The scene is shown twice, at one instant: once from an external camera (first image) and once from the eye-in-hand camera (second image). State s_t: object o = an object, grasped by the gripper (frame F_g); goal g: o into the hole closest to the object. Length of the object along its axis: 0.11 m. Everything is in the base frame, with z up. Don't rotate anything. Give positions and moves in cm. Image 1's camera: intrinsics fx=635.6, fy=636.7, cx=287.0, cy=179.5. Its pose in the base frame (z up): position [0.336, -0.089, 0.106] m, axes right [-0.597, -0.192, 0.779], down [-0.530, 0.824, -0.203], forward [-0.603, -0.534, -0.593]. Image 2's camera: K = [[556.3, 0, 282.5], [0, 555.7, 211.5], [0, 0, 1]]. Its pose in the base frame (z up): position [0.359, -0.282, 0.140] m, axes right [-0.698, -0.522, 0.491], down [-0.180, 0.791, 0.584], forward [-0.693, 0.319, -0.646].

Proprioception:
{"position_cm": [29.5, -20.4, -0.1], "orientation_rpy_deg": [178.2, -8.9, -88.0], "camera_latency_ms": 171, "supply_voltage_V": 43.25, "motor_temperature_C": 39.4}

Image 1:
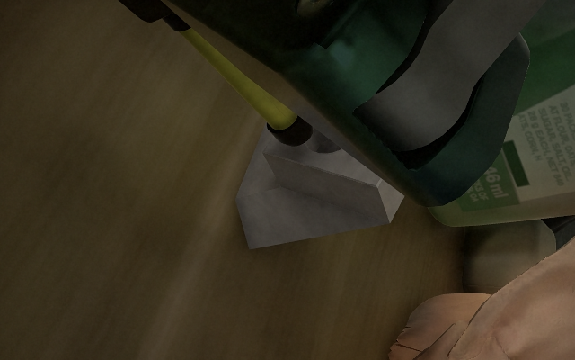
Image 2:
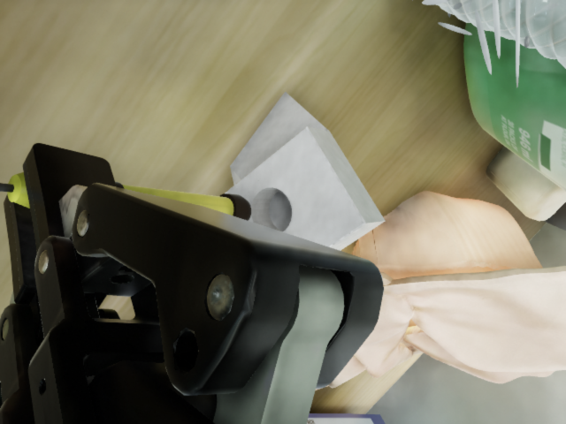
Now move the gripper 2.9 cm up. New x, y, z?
[29.5, -20.4, 2.8]
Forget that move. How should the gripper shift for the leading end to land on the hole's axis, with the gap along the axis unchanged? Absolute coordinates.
[29.2, -21.0, 0.6]
